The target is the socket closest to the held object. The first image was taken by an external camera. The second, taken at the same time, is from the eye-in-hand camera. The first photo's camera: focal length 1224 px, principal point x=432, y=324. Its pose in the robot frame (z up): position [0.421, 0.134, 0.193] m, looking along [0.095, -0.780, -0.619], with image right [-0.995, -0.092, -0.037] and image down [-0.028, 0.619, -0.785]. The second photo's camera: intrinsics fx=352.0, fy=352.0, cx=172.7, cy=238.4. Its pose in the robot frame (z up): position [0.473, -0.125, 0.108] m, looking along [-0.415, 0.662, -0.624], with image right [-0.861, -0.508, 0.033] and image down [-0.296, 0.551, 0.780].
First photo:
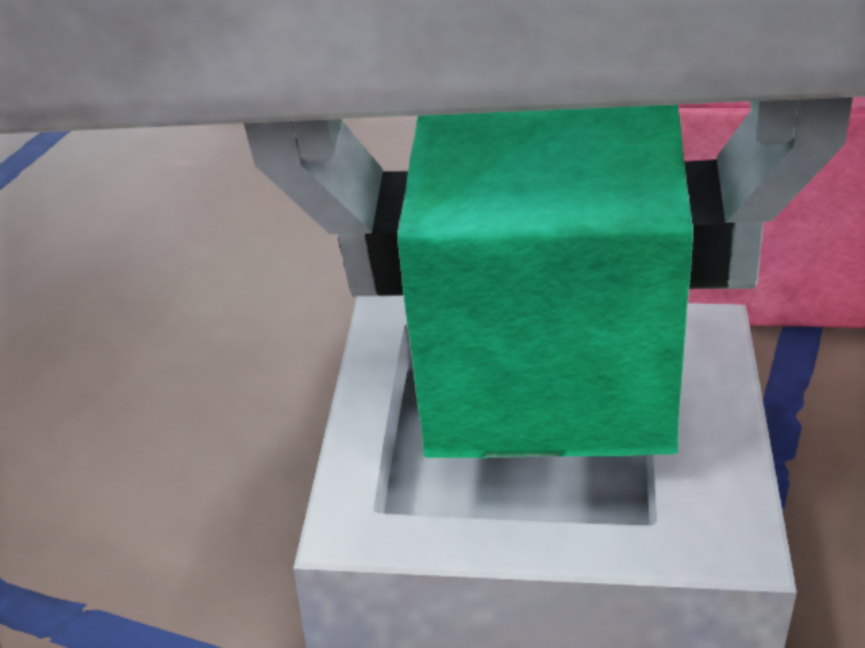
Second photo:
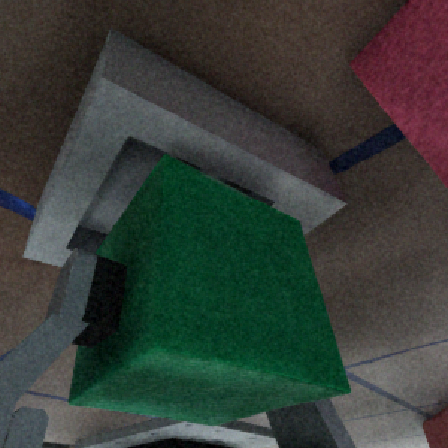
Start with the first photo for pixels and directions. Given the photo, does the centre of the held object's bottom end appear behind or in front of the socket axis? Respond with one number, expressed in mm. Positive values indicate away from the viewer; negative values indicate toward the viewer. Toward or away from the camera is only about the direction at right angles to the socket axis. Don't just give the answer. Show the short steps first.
The first photo: leading end at x=550, y=362, socket at x=519, y=414
The second photo: leading end at x=189, y=239, socket at x=163, y=226
Let g be the gap along the axis, d the offset away from the first photo's camera, and s the offset to the right in the first photo
s ≈ 5.9 mm
In the first photo it looks 10.4 mm out along the axis: 0.74 g + 0.68 d - 0.01 s = 10.4
In the second photo it looks 4.1 mm out along the axis: 0.76 g - 0.57 d + 0.32 s = 4.1
Solving: g = 8.0 mm, d = 6.7 mm
Final answer: 6.7
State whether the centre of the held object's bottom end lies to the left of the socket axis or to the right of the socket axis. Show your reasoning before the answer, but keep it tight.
Leading end at x=550, y=362, socket at x=519, y=414
Gap along the axis ≈ 8.0 mm
Pushed straight in, it lands at x=549, y=392
Its miss has a component of 29.5 px to the right
Scale that way ≈ 5.03 px/mm
Offset = 29.5 / 5.03 = 5.9 mm
Final answer: Right
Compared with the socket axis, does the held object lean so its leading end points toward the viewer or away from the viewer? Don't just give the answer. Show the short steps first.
If it were straight, the held object would be seen about 50° from end-on
It's seen about 48° from end-on
Its rear end leans 50 - 48 = 2° toward the viewer, so its leading end points away from the viewer
Final answer: Away
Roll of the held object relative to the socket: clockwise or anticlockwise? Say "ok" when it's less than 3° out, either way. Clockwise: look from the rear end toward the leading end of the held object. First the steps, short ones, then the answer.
Across its leading end, its midline runs from x=432, y=365 to x=670, y=359
Matched to the socket, that would run from x=432, y=365 to x=670, y=359
So it's rolled about 0°
Final answer: ok
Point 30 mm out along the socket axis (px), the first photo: x=520, y=293
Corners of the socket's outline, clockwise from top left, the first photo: x=404, y=322, x=645, y=329, x=659, y=526, x=370, y=514
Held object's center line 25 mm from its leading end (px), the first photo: x=542, y=261
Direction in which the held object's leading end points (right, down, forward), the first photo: [0.11, 0.77, 0.63]
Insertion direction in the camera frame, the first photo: [0.04, 0.78, 0.62]
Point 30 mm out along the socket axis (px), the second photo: x=164, y=304
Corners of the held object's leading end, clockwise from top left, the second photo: x=165, y=152, x=301, y=221, x=203, y=293, x=93, y=254
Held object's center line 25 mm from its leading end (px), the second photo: x=187, y=308
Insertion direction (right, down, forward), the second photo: [-0.03, -0.78, 0.62]
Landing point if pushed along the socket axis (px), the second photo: x=187, y=220
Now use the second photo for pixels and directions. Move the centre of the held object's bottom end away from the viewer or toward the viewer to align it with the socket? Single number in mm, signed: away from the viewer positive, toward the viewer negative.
2.6
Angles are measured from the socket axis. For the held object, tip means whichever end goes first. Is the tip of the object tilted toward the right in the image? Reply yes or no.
yes
